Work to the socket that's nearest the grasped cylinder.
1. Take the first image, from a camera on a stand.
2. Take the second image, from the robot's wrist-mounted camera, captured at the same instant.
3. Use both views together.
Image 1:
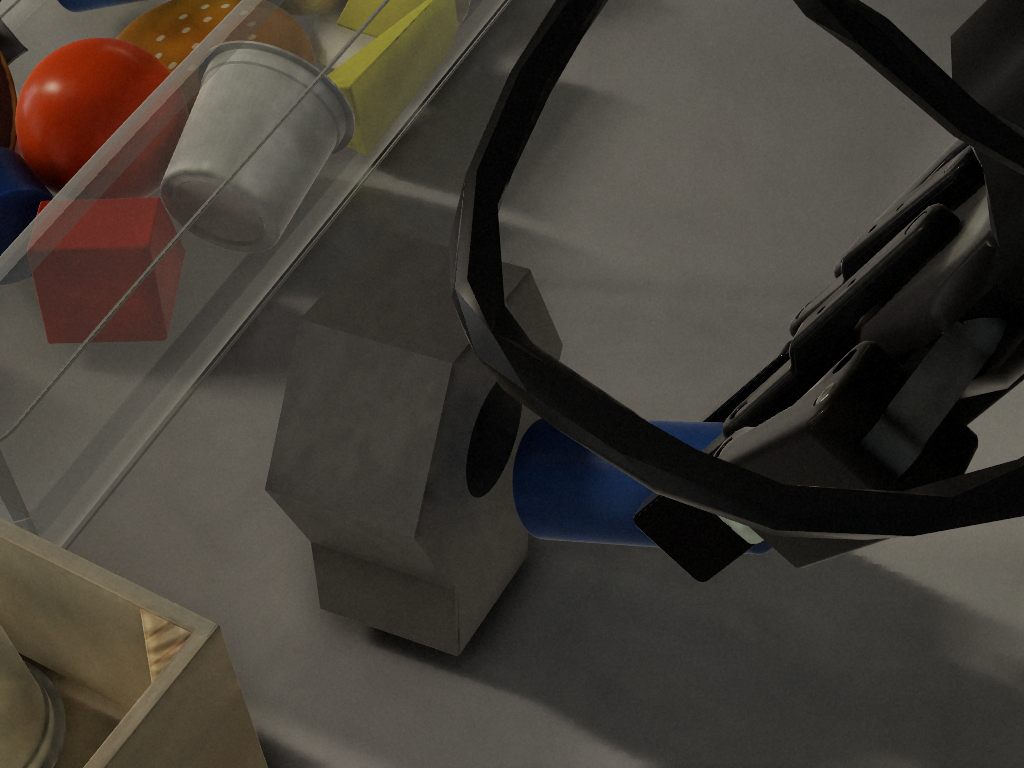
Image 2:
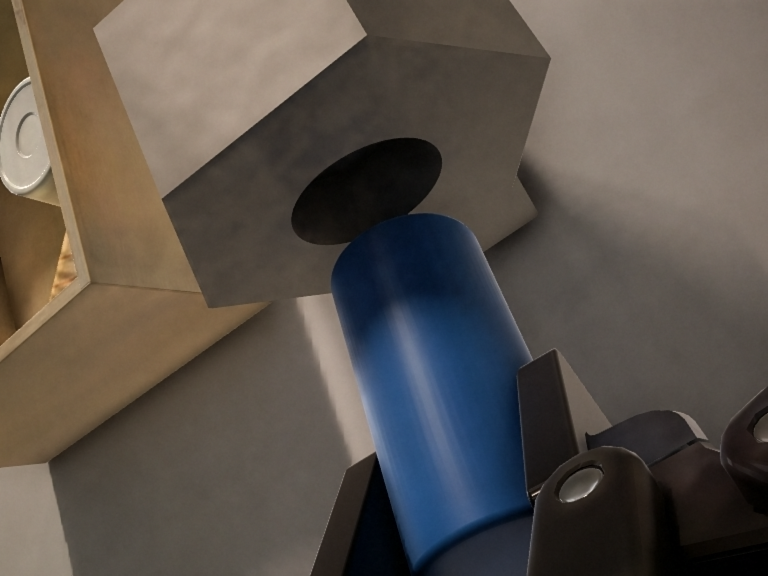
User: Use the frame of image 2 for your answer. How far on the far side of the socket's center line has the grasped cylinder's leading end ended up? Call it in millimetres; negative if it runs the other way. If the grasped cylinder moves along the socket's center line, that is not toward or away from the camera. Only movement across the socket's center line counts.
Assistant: 7
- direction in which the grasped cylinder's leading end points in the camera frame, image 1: [-0.85, -0.02, 0.52]
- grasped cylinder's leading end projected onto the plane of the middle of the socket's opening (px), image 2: (374, 211)
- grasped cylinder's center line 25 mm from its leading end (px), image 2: (443, 373)
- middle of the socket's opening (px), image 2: (368, 195)
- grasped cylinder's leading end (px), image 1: (542, 477)
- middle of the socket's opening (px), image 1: (494, 435)
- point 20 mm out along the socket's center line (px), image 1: (572, 458)

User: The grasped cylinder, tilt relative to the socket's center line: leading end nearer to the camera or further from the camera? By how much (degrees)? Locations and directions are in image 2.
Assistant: further, 17 degrees
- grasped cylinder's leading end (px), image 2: (404, 267)

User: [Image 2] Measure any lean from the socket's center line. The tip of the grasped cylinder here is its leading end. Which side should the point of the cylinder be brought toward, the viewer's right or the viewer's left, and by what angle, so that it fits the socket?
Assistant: The viewer's left, 6°

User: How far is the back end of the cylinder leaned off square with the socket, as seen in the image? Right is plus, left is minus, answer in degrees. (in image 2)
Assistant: -6°
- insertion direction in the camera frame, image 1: [-0.90, -0.26, 0.33]
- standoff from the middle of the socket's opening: 13 mm
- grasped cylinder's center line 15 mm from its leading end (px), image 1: (598, 480)
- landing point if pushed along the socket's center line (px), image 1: (490, 461)
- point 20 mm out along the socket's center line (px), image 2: (415, 282)

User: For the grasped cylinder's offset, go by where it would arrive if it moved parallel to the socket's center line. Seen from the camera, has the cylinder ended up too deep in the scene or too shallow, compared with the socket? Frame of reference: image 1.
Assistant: Too deep

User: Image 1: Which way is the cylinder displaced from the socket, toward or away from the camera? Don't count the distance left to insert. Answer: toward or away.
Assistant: away
